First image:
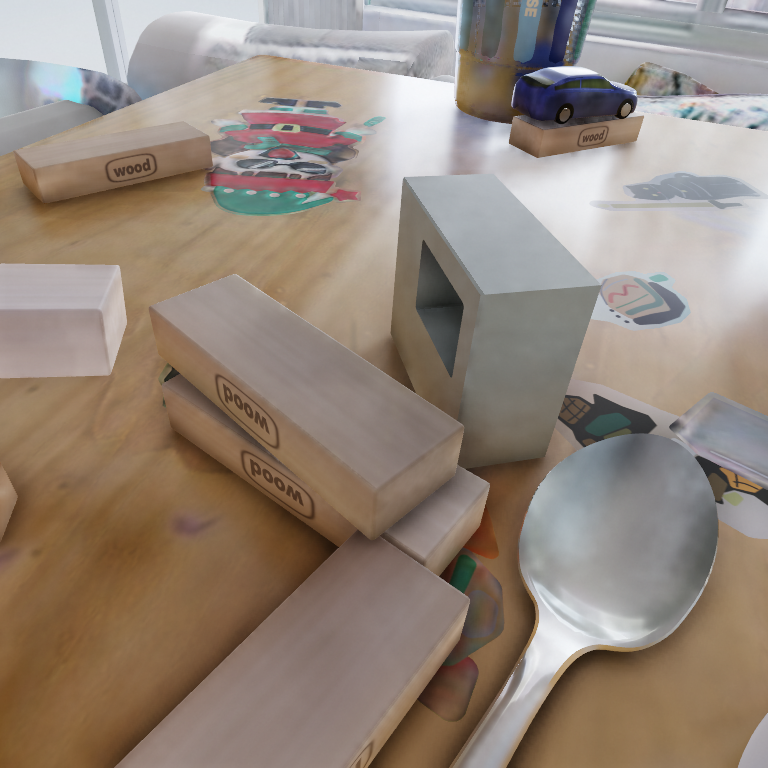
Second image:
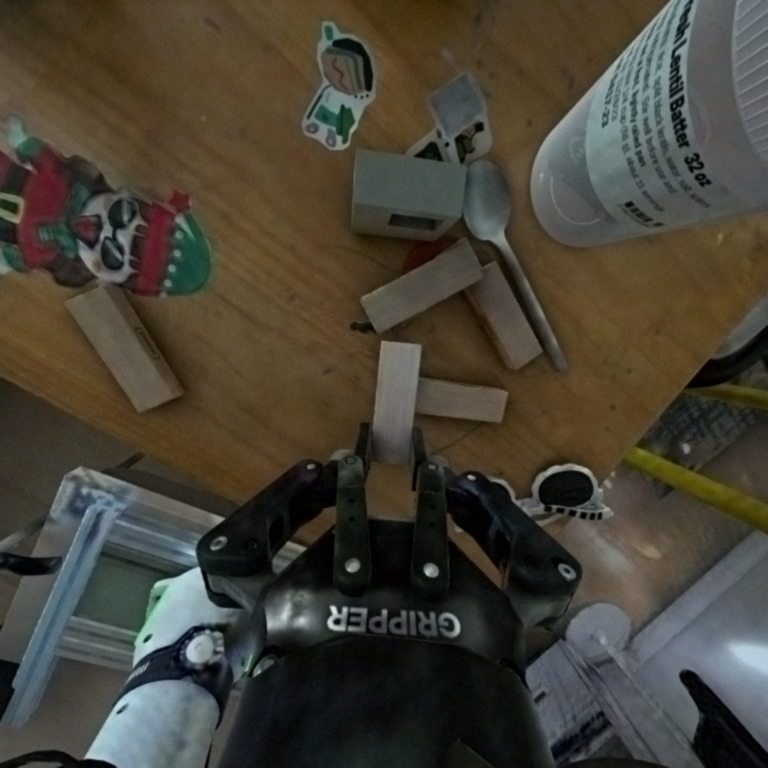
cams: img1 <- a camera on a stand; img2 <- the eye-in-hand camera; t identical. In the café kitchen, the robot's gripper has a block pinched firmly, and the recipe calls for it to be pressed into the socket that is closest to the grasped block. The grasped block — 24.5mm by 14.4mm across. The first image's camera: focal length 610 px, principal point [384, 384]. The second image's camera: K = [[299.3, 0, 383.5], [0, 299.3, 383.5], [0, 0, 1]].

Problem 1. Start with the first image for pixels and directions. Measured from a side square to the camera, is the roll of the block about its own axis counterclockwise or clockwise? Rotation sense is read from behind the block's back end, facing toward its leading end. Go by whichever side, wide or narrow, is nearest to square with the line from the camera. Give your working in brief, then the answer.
Across its leading end, its midline runs from [111, 284] to [120, 348]
Square to the camera, that would run from [114, 282] to [117, 352]
So it's rolled about 25° clockwise
So: Clockwise

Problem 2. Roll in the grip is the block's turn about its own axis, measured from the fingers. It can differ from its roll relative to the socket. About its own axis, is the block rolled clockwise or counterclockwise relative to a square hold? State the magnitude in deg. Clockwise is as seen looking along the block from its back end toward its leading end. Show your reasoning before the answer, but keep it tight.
Across its leading end, its midline runs from [111, 284] to [120, 348]
Square in the fingers, that would run from [111, 285] to [120, 348]
So it's rolled about 0°
So: 0 degrees

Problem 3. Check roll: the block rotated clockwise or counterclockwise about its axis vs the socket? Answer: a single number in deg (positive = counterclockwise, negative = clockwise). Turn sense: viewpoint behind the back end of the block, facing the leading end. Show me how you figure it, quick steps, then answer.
Across its leading end, its midline runs from [111, 284] to [120, 348]
Matched to the socket, that would run from [110, 287] to [121, 345]
So it's rolled about 9° counterclockwise
So: 9

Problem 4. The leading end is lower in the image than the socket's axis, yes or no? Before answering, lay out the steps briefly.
Leading end at [115, 317], socket at [436, 306]
Gap along the axis ≈ 69.7 mm
Pushed straight in, it lands at [434, 292]
Its miss has a component of 14.4 px up in the image
Scale that way ≈ 4.34 px/mm
Offset = 14.4 / 4.34 = 3.3 mm
So: No

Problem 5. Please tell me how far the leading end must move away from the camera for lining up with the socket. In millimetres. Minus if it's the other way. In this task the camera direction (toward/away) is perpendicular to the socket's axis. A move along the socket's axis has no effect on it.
-0.8

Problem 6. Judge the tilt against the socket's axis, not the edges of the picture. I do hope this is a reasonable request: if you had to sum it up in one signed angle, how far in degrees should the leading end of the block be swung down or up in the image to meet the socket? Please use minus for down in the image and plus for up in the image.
+4°
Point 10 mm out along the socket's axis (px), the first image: [395, 310]
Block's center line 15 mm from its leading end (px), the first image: [36, 318]
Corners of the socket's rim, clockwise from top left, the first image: [422, 238], [464, 304], [451, 379], [415, 307]
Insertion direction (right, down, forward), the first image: [0.97, -0.11, 0.22]
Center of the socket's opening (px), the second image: [414, 222]
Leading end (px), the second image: [401, 342]
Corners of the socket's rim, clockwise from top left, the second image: [392, 213], [444, 220], [434, 231], [387, 225]
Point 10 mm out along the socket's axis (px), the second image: [413, 241]
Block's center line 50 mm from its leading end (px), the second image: [392, 421]
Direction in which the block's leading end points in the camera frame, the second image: [0.10, -0.99, -0.12]
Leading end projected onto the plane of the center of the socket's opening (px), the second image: [411, 221]

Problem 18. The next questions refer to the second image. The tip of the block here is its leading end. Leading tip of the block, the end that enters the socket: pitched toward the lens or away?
Away

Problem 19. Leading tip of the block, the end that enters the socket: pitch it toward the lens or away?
Toward the lens
